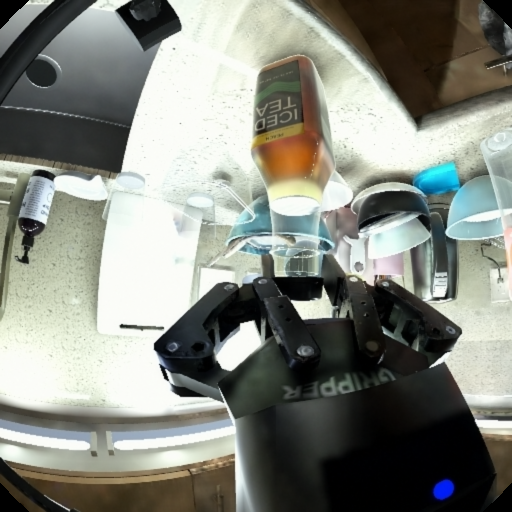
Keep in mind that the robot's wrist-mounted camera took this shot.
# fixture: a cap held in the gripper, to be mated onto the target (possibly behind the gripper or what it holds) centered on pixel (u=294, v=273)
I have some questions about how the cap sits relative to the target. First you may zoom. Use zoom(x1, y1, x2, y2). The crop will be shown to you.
zoom(240, 240, 340, 340)
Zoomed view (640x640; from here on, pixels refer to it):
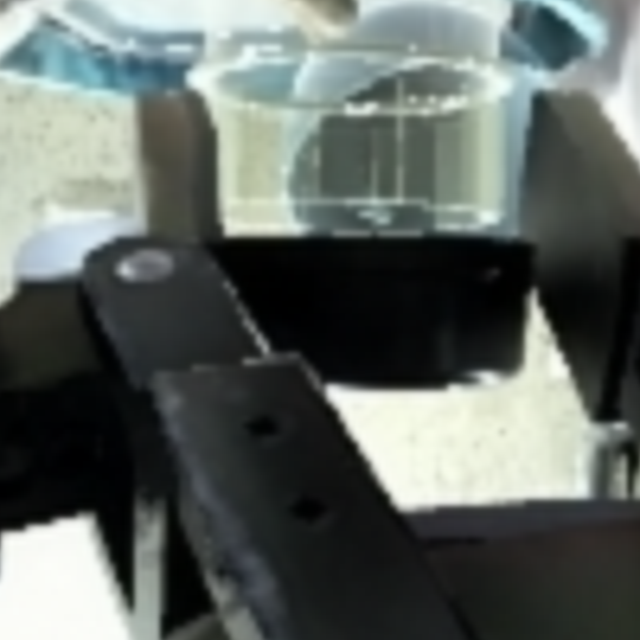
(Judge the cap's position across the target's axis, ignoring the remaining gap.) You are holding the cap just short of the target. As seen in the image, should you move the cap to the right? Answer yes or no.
No
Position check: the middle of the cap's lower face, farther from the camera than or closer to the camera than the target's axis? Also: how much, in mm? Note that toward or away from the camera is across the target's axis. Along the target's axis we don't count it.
Hard to tell from this view: somewhere between 12 mm closer and 17 mm farther. I'd look again from closer, or from another side.
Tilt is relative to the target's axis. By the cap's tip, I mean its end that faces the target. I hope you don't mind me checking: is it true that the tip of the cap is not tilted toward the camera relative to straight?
No
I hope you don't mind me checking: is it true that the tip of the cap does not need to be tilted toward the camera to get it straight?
Yes
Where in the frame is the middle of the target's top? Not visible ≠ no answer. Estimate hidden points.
(347, 217)
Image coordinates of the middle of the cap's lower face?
(361, 240)
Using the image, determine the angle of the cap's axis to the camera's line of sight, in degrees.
88.0
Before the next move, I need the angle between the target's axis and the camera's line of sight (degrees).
84.0
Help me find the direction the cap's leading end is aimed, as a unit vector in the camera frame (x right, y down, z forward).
[0.03, -0.99, 0.12]
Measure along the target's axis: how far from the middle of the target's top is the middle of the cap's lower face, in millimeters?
3 mm
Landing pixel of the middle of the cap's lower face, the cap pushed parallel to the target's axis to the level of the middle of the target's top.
(362, 217)
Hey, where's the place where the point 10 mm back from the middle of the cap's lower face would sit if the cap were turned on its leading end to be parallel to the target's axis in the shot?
(359, 328)
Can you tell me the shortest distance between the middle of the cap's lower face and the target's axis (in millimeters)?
2
